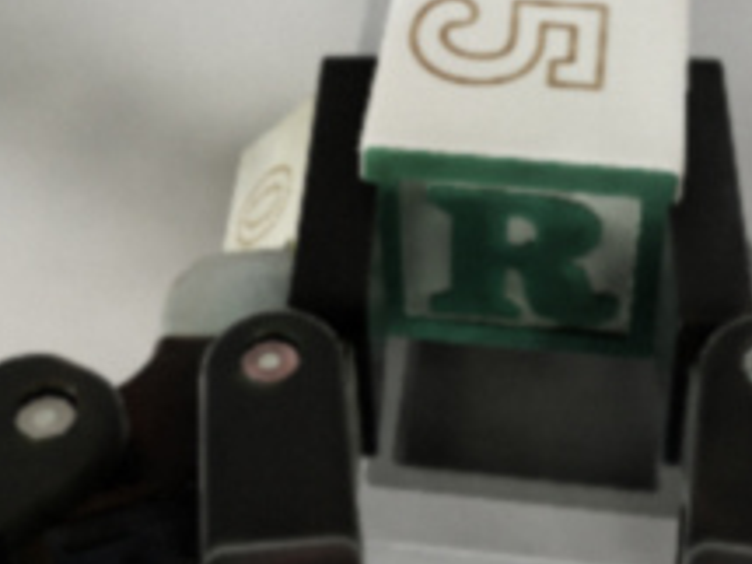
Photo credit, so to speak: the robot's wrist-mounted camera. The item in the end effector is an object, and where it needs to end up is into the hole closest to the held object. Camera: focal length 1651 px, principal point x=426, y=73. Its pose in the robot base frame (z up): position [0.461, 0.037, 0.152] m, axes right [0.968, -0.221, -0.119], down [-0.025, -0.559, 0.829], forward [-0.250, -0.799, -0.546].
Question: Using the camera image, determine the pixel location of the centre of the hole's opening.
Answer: x=537, y=354
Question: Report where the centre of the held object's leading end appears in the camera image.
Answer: x=526, y=240
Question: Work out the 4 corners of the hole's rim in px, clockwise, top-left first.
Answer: x=424, y=228, x=673, y=251, x=662, y=493, x=390, y=464
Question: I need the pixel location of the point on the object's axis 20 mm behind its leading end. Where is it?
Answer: x=530, y=117
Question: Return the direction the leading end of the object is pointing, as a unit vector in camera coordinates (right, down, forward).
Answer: [0.03, 0.71, 0.70]
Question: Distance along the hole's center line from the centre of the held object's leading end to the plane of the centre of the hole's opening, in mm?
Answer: 19.6 mm
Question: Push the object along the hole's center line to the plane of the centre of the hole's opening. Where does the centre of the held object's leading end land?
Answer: x=524, y=316
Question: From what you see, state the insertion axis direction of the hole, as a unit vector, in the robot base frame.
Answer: [-0.18, -0.98, 0.00]
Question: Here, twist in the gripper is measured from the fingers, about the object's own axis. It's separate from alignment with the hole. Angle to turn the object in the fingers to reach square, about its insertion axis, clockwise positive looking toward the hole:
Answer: -5°
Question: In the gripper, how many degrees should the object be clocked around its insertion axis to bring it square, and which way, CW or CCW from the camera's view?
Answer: 5° CCW
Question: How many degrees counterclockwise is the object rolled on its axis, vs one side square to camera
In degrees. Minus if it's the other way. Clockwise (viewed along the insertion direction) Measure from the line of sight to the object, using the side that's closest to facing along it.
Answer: -4
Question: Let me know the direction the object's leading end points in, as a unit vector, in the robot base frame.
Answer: [-0.17, -0.97, 0.20]
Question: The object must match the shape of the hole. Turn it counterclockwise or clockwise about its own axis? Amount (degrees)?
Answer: 0 degrees
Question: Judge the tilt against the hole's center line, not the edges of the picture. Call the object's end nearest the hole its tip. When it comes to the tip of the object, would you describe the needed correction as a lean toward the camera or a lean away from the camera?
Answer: Away
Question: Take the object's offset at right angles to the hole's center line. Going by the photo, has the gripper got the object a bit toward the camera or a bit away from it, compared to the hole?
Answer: A bit away from the camera, 4.9 mm.
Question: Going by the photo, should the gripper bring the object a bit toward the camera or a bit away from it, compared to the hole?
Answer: A bit toward the camera, 4.9 mm.
